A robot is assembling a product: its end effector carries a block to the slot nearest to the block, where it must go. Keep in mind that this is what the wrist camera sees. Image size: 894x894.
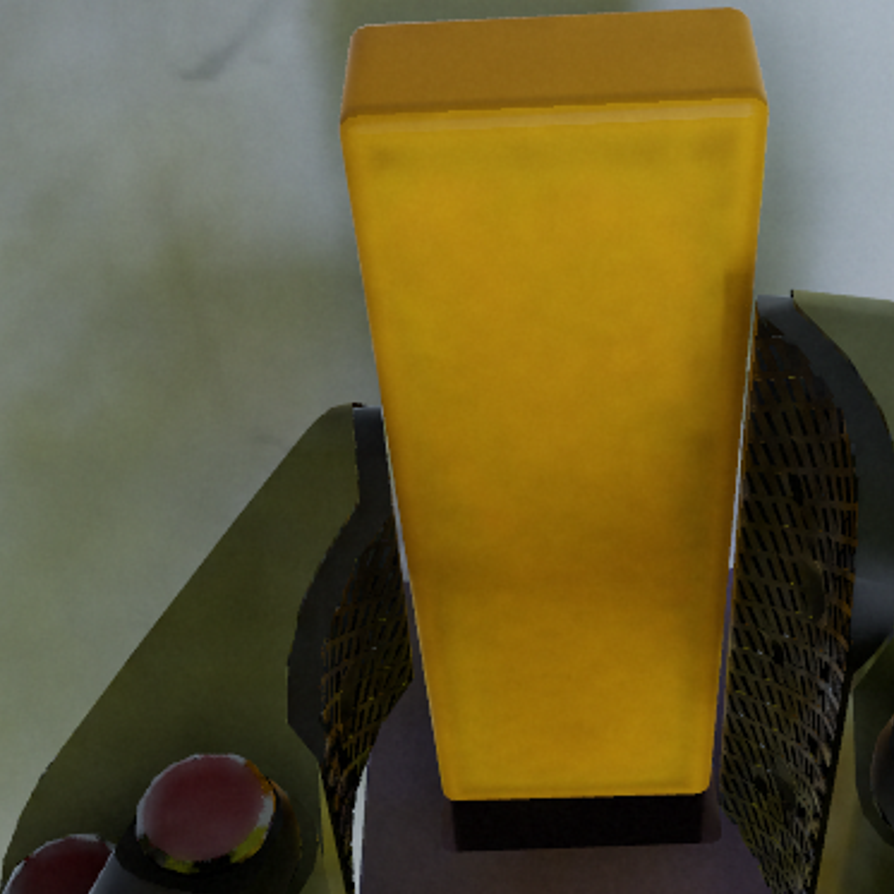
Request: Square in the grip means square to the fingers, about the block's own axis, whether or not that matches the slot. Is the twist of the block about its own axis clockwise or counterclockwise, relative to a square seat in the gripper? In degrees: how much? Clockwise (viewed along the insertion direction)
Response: 0°
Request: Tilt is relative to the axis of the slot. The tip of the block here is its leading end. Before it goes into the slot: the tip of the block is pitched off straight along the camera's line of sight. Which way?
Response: Away from the lens
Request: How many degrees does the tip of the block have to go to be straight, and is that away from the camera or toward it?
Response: 4°, toward the camera
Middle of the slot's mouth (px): (578, 790)
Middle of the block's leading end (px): (574, 750)
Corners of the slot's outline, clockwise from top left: (443, 741), (707, 730), (723, 842), (441, 852)
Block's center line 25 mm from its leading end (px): (569, 616)
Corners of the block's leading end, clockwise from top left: (446, 706), (699, 698), (710, 797), (443, 805)
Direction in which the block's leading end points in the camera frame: [0.05, 0.70, 0.71]
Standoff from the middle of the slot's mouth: 0.78 cm
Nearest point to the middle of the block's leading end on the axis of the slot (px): (577, 750)
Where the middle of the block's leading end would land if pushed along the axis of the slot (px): (575, 790)
